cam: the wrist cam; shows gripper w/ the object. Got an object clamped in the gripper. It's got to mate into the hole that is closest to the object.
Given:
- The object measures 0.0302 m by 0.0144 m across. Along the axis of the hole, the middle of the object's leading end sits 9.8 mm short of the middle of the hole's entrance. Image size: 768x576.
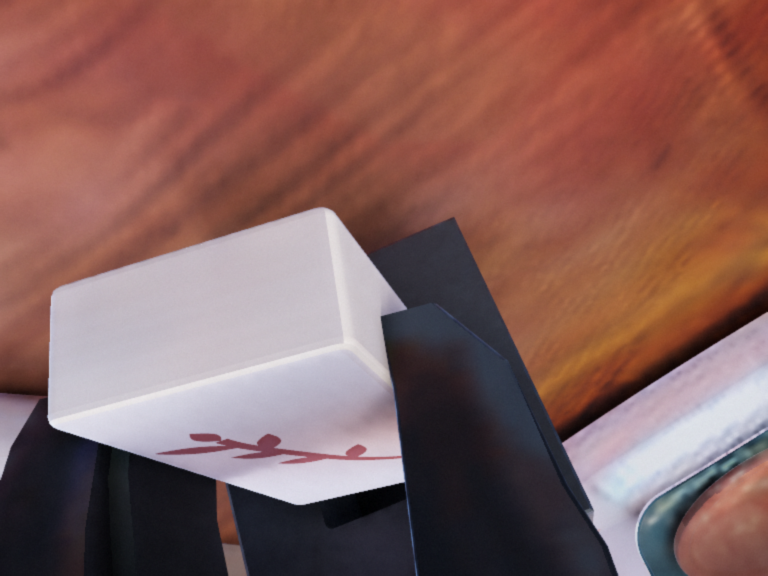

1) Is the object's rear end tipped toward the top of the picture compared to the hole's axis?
No

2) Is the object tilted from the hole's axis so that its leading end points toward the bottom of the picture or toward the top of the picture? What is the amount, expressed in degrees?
Up, 4°

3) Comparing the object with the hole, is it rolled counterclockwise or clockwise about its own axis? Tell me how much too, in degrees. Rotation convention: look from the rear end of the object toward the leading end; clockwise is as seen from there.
Clockwise, 11°

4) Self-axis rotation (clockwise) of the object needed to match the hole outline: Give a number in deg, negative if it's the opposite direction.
-11

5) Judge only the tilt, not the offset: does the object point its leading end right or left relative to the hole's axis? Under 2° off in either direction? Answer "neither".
Right

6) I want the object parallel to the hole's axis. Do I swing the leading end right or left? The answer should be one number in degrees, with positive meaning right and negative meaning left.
-4

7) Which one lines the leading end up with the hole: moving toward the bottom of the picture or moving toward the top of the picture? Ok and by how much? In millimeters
Up, 1.4 mm

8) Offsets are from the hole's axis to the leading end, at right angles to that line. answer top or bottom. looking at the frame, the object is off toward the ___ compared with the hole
bottom

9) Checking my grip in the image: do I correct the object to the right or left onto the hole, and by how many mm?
Right, 1.4 mm

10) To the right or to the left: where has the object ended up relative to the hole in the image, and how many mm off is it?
To the left, 1.4 mm
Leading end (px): (379, 442)
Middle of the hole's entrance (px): (400, 449)
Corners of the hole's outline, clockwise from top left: (300, 441), (469, 371), (507, 457), (327, 531)
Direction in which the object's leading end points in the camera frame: [0.29, 0.37, 0.88]
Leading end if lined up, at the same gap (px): (388, 433)
